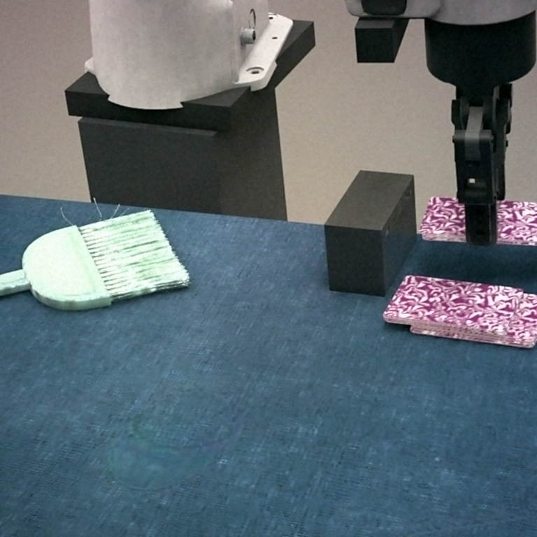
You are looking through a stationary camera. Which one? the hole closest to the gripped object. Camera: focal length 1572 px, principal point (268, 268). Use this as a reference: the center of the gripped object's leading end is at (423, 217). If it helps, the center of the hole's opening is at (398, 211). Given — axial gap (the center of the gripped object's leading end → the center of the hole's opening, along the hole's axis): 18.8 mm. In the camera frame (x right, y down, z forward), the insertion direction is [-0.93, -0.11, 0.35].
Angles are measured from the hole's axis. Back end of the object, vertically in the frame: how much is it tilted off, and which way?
3°, up

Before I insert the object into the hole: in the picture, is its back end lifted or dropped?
Lifted

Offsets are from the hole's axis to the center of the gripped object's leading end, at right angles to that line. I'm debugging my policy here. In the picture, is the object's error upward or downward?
Downward

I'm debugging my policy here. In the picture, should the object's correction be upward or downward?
Upward

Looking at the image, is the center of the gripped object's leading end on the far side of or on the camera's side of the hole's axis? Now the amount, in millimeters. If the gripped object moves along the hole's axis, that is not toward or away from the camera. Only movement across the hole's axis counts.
Hard to tell from this view: probably between 1.0 mm to the camera's side and 11.0 mm to the far side. A closer look or another angle would help.

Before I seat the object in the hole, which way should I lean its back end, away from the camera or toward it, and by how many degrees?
Toward the camera, by 8 degrees.

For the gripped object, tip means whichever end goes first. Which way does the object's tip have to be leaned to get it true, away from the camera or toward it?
Away
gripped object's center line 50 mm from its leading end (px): (492, 220)
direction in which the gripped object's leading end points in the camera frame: [-0.98, -0.06, 0.21]
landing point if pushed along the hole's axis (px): (398, 214)
